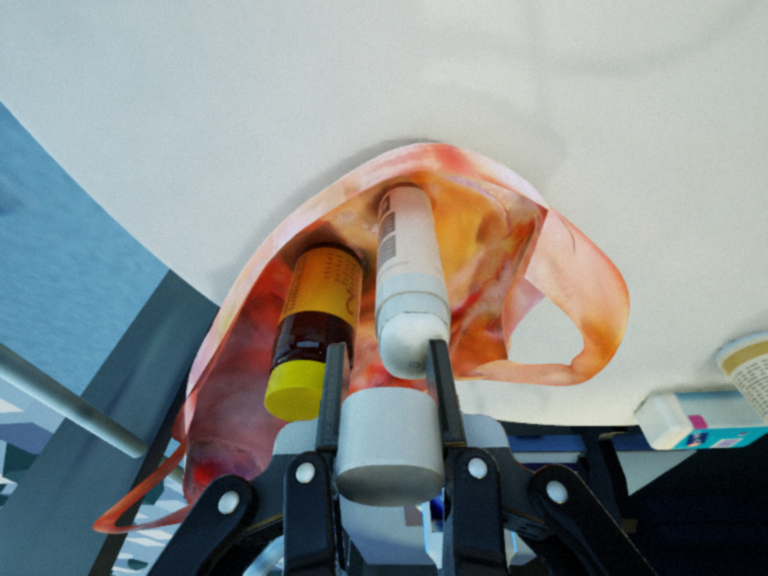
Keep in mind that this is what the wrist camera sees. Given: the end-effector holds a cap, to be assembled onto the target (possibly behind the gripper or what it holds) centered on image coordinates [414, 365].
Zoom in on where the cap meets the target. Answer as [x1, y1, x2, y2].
[260, 290, 470, 500]
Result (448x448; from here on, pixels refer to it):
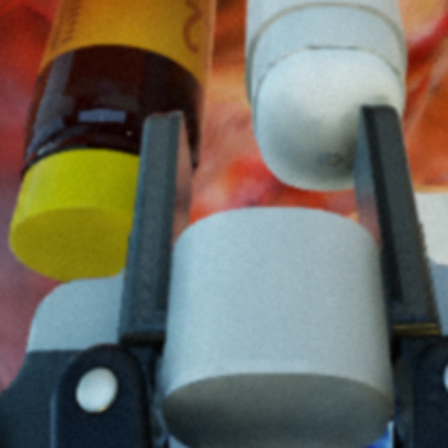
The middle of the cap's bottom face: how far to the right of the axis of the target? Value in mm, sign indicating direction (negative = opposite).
-10
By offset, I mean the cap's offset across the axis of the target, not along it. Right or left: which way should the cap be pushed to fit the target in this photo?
It should be pushed to the right.
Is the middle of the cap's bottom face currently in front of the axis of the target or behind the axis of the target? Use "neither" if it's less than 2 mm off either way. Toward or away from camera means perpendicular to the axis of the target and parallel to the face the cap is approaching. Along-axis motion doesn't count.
In front
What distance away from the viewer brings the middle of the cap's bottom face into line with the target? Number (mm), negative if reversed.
3
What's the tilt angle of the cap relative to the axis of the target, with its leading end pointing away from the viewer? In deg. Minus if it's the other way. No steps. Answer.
-1.4
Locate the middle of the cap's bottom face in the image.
(275, 275)
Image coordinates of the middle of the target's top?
(330, 162)
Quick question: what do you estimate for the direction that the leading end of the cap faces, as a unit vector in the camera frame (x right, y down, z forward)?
[0.00, -0.71, 0.70]
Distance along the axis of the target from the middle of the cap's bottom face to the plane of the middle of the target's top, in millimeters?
22 mm
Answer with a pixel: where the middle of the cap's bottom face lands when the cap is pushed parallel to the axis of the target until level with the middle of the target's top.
(275, 154)
